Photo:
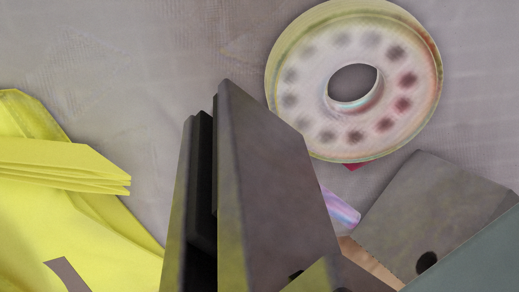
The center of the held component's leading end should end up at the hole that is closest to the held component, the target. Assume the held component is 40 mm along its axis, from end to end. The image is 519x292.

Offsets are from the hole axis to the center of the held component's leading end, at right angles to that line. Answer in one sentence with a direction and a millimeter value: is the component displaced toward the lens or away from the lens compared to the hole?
It is displaced 4.2 mm away from the lens.
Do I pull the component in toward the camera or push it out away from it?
Pull it in toward the camera, 4.2 mm.
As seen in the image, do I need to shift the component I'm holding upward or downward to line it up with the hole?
upward
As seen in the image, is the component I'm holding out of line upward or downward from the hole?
downward
